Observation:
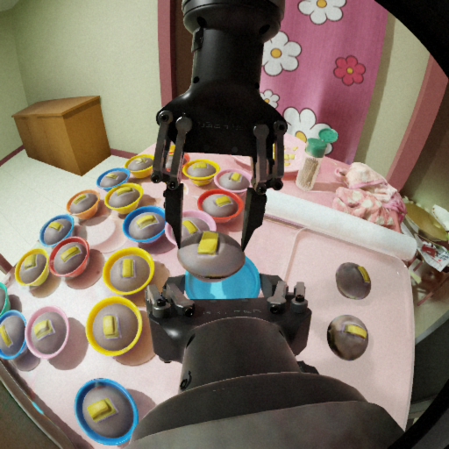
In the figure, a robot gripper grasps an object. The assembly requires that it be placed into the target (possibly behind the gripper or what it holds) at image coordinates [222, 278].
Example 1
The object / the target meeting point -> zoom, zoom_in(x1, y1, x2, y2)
zoom_in(140, 200, 300, 360)
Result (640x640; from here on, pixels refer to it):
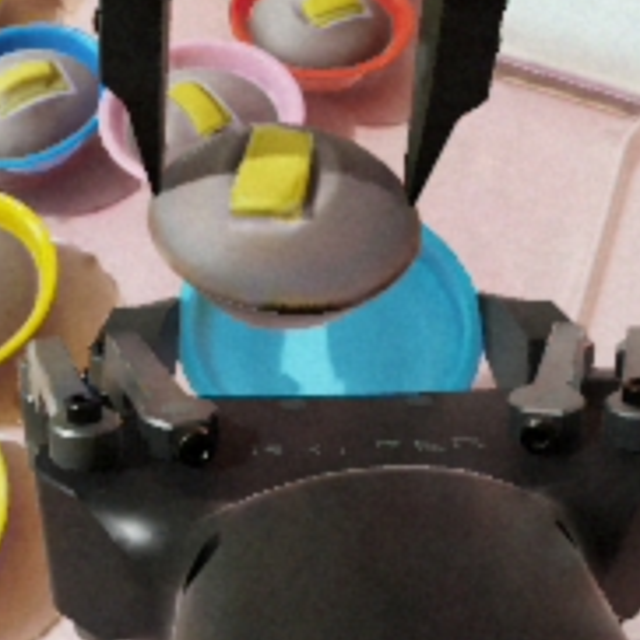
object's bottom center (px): (281, 269)
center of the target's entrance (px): (330, 315)
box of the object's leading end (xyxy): [194, 212, 367, 334]
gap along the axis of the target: 9.3 mm
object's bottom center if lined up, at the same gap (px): (332, 295)
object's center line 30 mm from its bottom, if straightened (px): (281, 193)
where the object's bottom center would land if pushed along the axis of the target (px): (282, 289)
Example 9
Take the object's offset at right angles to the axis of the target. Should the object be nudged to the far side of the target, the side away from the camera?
No
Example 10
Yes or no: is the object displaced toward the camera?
No
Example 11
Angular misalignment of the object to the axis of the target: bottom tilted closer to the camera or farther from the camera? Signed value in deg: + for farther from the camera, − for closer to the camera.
-13
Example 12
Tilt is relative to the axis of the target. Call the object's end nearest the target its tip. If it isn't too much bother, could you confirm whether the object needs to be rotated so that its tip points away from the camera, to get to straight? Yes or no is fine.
Yes
